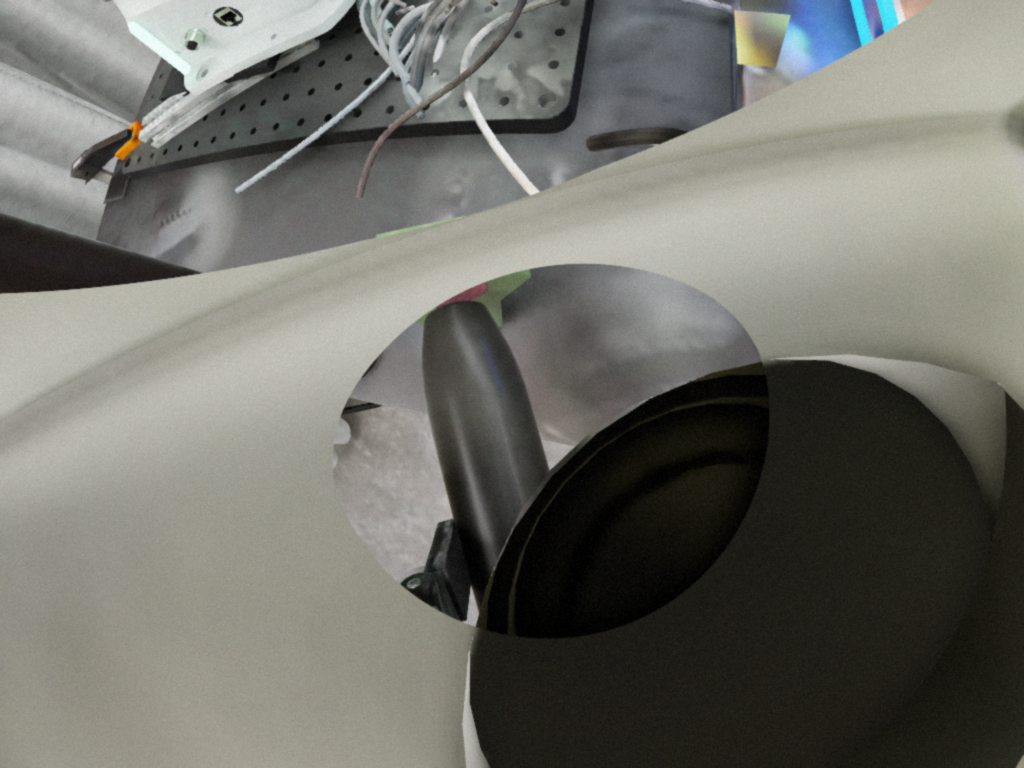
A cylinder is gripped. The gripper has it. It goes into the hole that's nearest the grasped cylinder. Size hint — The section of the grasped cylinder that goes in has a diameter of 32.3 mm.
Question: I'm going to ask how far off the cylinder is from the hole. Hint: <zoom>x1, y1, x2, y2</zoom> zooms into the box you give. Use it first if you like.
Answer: <zoom>250, 180, 580, 510</zoom>
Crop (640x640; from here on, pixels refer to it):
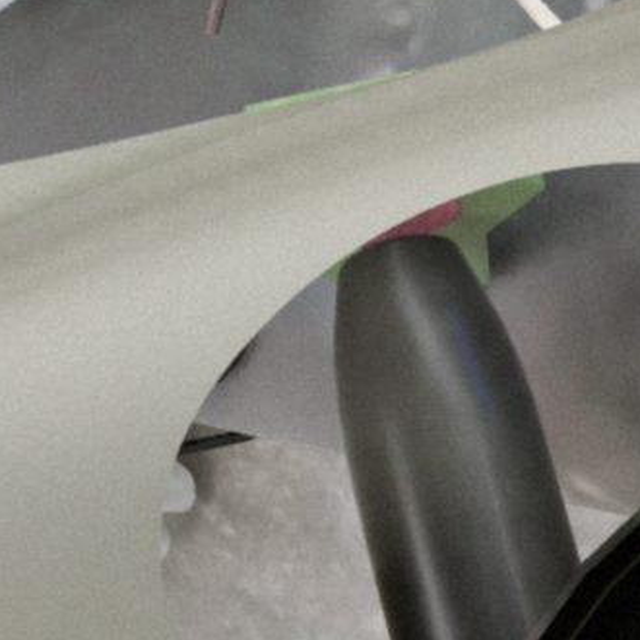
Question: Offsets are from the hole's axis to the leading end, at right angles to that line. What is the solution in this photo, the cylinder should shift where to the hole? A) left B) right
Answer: A
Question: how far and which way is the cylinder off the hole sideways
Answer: 3 mm right
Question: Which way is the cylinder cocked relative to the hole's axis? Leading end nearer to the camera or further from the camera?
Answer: Further
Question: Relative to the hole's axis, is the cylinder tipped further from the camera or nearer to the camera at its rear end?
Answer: Nearer
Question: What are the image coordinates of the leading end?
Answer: (396, 256)
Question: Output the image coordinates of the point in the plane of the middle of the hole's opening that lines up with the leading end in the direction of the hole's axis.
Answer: (391, 221)
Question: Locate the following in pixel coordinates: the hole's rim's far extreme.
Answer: (381, 243)
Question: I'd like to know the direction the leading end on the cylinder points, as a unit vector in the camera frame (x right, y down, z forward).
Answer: [-0.26, -0.95, 0.19]
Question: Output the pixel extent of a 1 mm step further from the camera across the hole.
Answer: 1.5
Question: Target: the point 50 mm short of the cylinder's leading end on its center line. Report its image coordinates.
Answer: (457, 494)
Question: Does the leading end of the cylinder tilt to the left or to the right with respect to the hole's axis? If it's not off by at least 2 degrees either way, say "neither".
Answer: Left
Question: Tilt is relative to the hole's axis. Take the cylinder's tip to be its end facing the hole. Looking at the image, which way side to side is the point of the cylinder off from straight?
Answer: Left
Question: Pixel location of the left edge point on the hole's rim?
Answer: (297, 232)
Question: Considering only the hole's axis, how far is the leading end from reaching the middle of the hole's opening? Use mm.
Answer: 8 mm
